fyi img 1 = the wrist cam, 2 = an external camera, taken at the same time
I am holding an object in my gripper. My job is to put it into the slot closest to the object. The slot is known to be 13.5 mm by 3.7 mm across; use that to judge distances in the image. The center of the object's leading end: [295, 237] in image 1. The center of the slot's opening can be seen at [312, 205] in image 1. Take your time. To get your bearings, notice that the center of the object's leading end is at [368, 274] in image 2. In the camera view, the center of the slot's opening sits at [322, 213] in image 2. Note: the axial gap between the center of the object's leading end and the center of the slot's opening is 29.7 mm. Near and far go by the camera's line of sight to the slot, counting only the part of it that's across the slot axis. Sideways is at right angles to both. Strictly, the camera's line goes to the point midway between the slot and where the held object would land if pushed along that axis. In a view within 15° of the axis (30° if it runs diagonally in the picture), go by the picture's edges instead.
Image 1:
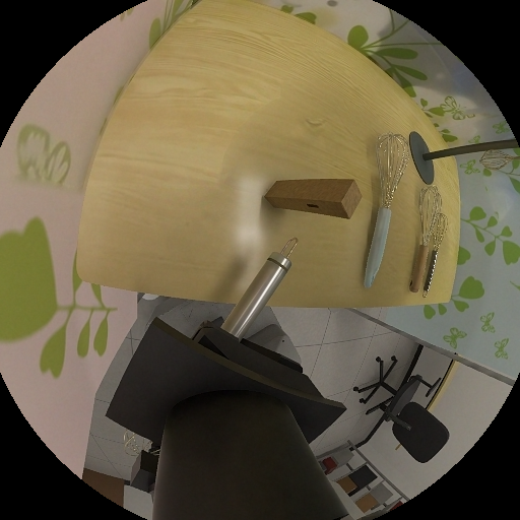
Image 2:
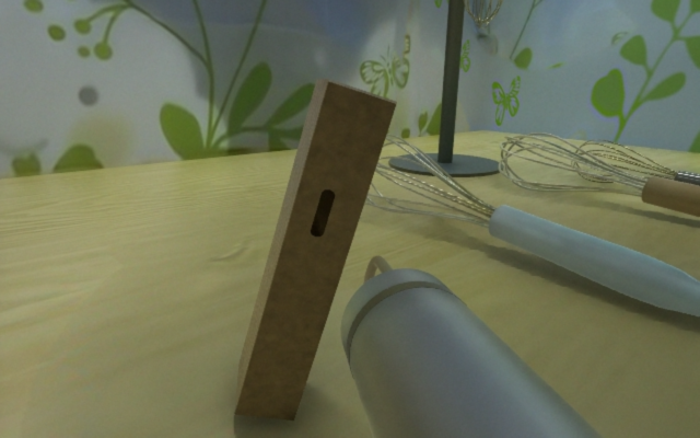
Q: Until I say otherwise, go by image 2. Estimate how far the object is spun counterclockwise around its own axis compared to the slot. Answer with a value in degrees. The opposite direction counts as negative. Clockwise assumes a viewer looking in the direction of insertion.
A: 6

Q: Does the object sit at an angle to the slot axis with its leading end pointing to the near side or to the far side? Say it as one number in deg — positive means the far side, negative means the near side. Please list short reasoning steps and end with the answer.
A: If it were straight, the object would be seen about 29° from end-on
It's seen about 25° from end-on
Its back end leans 29 - 25 = 4° to the near side, so its leading end points to the far side
Answer: 4

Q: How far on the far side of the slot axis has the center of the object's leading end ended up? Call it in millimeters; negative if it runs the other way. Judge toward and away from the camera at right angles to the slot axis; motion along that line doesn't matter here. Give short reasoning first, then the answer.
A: Image 2: leading end at [368, 274], slot at [322, 213]
Image 1: leading end at [295, 237], slot at [312, 205]
Let g be the gap along the axis, d the offset away from image 2's camera, and s the offset to the right in image 2
s ≈ 3.2 mm
In image 2 it looks 15.5 mm out along the axis: 0.32 g + 0.95 d - 0.04 s = 15.5
In image 1 it looks 29.4 mm out along the axis: 0.89 g + 0.45 d - 0.01 s = 29.4
Solving: g = 29.8 mm, d = 6.4 mm
Answer: 6.4
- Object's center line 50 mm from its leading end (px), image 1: [262, 288]
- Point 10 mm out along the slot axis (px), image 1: [306, 214]
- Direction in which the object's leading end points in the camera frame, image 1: [0.56, -0.81, 0.16]
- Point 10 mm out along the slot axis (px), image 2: [327, 225]
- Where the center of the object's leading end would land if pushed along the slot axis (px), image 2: [343, 228]
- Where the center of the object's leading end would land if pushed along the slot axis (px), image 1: [313, 210]
